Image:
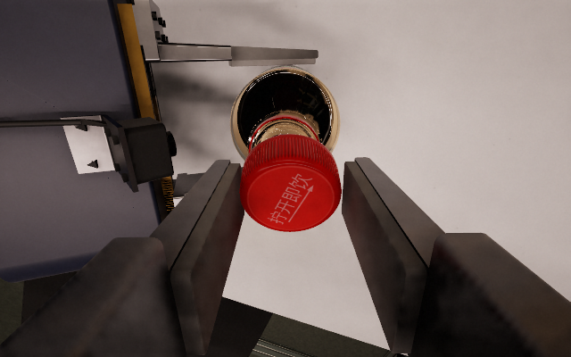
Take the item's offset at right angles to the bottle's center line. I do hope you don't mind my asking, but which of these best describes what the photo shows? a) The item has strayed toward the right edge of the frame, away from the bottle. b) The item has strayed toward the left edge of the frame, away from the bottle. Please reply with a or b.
a
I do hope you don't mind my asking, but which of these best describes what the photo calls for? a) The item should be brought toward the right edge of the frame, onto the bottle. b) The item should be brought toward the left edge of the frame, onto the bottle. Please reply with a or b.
b
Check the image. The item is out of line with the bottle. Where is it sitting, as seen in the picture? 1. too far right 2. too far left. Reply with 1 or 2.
1
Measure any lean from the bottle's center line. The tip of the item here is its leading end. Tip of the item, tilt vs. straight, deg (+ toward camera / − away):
16°
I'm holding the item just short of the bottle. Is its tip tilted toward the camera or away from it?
Toward the camera.
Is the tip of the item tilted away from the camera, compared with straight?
No
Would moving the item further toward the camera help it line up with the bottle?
No
